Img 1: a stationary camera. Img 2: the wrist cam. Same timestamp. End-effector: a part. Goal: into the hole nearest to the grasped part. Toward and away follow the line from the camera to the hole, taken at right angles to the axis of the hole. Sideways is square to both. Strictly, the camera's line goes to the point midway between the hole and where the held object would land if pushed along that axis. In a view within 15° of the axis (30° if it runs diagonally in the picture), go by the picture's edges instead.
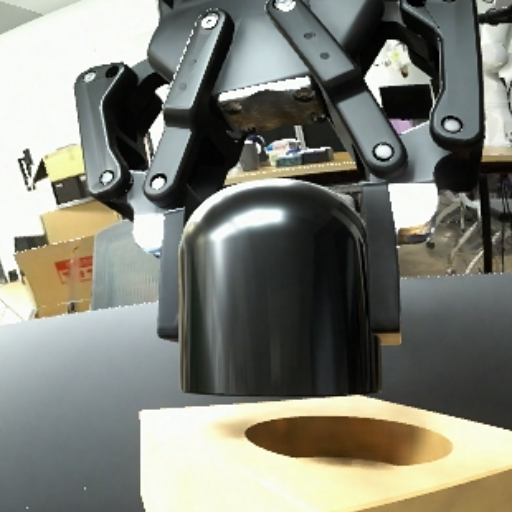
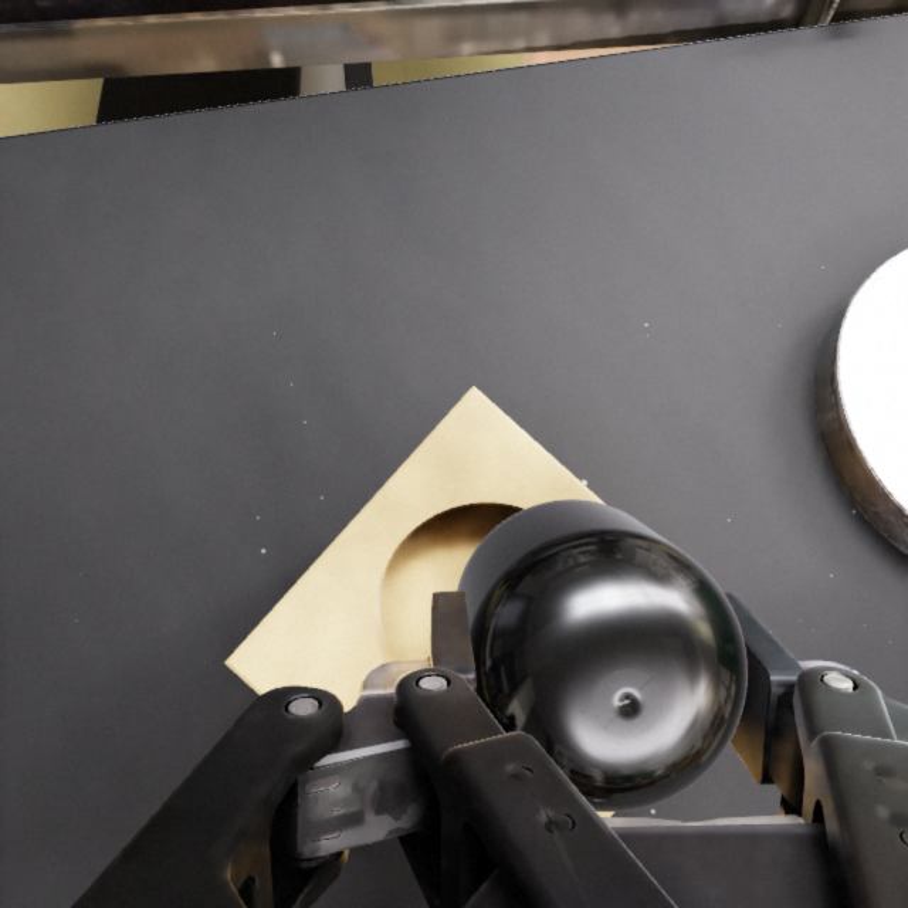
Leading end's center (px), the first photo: [280, 390]
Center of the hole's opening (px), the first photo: [349, 436]
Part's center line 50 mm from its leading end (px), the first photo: [271, 200]
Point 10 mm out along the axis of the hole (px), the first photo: [352, 397]
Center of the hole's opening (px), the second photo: [487, 615]
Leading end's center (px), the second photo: [569, 614]
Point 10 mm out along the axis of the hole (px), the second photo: [488, 624]
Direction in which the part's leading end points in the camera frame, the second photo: [-0.03, -0.07, 1.00]
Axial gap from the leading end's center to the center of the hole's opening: 10.9 mm
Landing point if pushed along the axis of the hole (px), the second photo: [563, 604]
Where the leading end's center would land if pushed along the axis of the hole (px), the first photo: [278, 431]

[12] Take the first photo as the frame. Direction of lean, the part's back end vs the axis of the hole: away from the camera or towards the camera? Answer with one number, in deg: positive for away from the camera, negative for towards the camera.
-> 4

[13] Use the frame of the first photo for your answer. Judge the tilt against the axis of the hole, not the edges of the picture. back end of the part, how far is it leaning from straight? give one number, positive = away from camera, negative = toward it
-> +4°

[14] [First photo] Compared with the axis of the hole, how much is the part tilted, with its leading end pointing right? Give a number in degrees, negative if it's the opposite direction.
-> 2

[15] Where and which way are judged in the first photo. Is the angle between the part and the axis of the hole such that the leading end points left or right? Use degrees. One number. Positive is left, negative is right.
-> -2

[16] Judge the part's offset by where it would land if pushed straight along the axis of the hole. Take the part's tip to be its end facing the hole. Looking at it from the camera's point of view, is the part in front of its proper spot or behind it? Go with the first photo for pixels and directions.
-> behind

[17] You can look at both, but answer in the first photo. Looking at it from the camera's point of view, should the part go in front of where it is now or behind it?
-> front

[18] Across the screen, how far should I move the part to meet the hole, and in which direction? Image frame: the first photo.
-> 18.8 mm to the right

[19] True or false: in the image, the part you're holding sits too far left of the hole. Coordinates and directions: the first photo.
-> True

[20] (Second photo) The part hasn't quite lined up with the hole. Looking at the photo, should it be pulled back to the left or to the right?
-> It should be pulled back to the left.

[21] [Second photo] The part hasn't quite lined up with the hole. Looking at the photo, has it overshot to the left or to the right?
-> It has overshot to the right.
